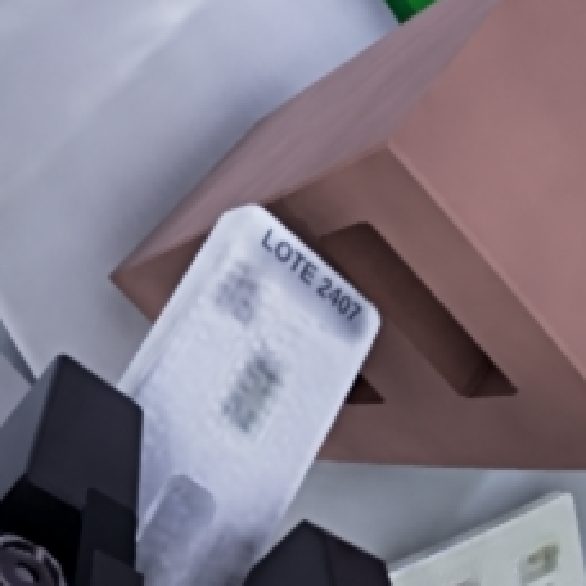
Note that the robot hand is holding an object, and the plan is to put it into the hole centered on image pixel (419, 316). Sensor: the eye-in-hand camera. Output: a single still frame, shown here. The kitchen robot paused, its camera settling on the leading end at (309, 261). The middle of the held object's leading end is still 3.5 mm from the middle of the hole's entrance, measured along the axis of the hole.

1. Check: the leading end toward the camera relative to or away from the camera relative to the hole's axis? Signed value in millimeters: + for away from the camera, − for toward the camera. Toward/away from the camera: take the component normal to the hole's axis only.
-2
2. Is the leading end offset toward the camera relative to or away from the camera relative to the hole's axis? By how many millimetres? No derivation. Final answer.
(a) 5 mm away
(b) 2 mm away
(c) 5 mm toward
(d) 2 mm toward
d
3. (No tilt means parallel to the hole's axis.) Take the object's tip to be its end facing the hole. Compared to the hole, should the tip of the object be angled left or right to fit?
Right.
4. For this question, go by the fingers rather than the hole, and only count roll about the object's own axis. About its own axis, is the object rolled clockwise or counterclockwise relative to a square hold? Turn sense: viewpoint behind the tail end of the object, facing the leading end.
Clockwise
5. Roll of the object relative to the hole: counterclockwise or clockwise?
Clockwise
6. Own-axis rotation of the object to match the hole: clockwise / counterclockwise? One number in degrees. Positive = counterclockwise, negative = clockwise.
7
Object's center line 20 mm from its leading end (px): (216, 429)
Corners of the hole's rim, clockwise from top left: (315, 238), (366, 219), (522, 394), (462, 398)
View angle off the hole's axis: 62°
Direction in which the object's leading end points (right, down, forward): [0.48, -0.74, 0.46]
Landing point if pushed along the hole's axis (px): (328, 238)
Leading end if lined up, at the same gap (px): (401, 341)
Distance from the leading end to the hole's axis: 13 mm
